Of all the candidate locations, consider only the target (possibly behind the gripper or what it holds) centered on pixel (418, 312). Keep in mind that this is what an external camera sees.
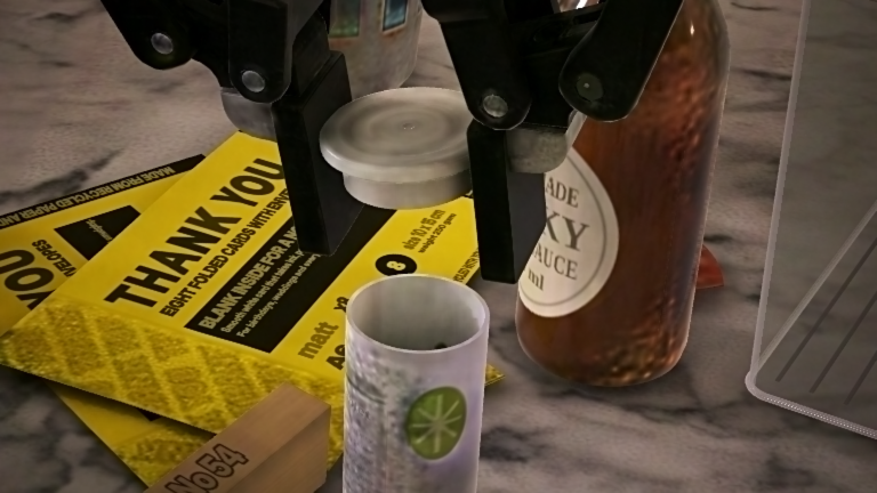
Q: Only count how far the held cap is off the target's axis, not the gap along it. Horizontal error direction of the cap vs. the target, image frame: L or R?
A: L
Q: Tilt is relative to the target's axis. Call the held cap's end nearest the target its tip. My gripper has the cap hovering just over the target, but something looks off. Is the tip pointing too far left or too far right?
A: Too far right.
